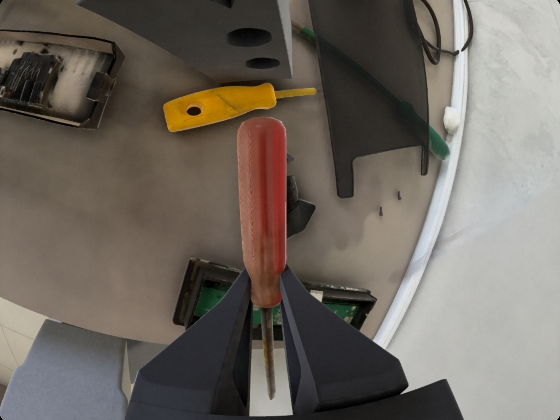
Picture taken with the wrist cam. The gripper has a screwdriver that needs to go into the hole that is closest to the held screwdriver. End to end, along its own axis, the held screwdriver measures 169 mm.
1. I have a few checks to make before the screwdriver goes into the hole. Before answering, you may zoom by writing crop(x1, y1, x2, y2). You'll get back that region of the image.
crop(100, 0, 410, 310)
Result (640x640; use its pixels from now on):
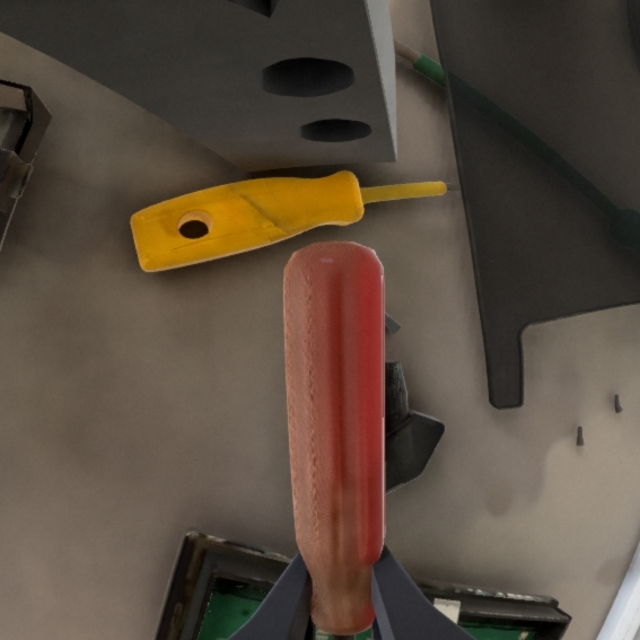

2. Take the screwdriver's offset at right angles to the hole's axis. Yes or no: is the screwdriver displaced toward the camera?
Yes

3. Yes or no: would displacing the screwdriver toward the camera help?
No

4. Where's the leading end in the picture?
(334, 240)

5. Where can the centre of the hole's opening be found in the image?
(305, 79)

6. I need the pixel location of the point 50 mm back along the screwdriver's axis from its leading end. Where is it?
(340, 505)

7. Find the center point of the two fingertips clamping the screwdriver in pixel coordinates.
(340, 565)

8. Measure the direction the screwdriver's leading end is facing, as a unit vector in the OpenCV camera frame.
[-0.01, -0.96, -0.28]

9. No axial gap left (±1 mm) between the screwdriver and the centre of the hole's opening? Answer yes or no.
no

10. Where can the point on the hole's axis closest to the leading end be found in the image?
(305, 244)

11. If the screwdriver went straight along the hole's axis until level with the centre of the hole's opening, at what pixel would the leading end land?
(333, 68)

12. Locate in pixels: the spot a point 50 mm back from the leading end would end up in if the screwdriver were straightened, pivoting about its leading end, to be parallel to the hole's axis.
(340, 505)

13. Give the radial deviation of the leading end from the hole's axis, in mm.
7.0 mm
